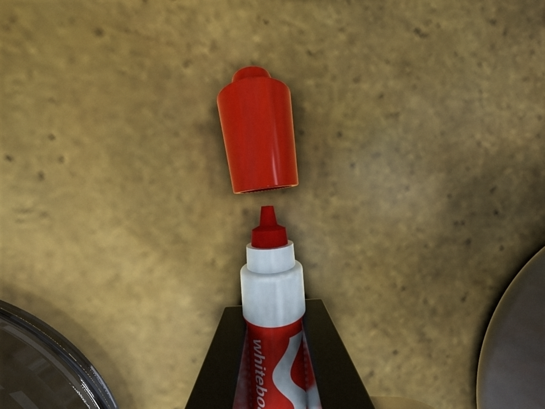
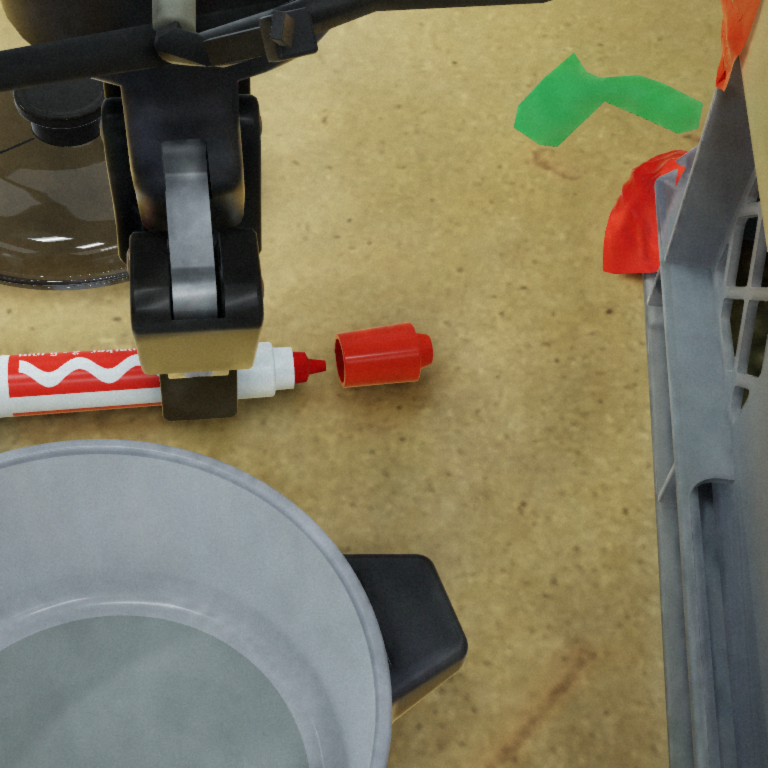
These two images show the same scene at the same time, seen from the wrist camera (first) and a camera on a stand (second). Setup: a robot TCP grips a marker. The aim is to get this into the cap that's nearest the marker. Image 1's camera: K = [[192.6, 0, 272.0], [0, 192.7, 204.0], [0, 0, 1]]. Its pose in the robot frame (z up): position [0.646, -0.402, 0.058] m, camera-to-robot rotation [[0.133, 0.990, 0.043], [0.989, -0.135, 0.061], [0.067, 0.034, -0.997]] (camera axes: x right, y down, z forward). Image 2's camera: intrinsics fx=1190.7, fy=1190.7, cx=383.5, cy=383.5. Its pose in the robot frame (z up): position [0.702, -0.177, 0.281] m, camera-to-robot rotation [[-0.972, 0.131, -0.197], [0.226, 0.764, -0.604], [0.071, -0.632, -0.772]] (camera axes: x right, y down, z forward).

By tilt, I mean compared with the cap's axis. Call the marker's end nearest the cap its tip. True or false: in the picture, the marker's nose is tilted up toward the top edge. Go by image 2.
False

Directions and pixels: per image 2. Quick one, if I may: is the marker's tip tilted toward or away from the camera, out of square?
Toward

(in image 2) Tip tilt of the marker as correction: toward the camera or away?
As correction, the tip should be tilted 2° away from the camera.

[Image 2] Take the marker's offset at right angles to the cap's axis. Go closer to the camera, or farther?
Closer.

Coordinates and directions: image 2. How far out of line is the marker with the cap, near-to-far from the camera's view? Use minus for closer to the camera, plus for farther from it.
+2 mm
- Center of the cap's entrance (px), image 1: (266, 189)
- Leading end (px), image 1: (267, 206)
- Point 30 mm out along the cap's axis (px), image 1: (281, 304)
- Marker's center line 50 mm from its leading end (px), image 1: (279, 391)
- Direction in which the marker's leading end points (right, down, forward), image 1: [-0.07, -1.00, -0.02]
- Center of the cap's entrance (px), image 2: (339, 360)
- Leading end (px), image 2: (325, 365)
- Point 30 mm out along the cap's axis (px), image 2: (240, 373)
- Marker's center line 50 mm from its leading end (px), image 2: (155, 376)
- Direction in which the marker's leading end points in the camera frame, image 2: [0.98, -0.07, 0.17]
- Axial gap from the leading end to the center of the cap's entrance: 4 mm
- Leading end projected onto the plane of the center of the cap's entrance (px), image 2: (339, 363)
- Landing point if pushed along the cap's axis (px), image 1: (265, 189)
